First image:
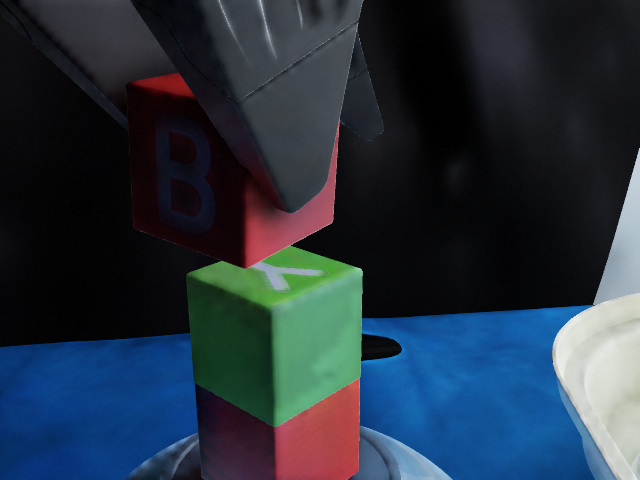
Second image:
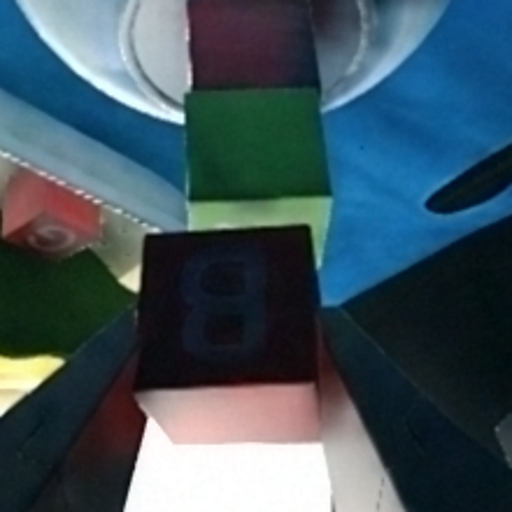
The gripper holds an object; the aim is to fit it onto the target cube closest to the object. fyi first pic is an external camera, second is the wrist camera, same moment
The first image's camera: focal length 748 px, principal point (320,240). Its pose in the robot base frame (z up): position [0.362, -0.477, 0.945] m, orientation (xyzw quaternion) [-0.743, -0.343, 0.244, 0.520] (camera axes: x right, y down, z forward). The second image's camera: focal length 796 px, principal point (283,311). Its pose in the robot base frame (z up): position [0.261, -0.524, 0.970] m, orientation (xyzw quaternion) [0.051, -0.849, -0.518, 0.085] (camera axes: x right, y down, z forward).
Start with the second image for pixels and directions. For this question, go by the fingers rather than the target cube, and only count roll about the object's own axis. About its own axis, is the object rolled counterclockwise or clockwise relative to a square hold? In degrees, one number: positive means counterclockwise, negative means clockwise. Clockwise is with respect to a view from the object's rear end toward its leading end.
8
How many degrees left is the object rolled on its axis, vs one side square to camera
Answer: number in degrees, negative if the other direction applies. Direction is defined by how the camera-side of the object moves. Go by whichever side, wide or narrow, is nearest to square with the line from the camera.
10
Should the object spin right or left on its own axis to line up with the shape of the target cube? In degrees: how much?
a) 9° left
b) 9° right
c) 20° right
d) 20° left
b
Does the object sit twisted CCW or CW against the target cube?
It sits twisted 9° CCW.
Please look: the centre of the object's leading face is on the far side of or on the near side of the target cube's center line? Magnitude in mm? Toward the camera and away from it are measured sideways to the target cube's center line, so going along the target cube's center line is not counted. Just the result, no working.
near side, 16.0 mm
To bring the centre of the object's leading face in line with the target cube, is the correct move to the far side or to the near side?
far side
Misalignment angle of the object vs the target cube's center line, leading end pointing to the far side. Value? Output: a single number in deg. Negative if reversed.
1
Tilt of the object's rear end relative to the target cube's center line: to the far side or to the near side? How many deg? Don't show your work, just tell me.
near side, 1°
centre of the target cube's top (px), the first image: (274,270)
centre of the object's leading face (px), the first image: (235,226)
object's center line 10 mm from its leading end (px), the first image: (236,180)
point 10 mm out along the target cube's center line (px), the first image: (273,230)
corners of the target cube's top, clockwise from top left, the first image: (184,272), (276,240), (364,268), (272,309)
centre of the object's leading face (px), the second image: (239,269)
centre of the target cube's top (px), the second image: (258,240)
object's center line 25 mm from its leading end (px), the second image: (235,394)
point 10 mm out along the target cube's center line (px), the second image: (262,281)
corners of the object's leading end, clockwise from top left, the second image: (142,231), (311,220), (322,303), (180,310)
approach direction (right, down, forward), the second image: [-0.09, -0.89, 0.45]
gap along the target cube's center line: 16.1 mm
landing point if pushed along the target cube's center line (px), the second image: (234,199)
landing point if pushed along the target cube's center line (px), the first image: (239,297)
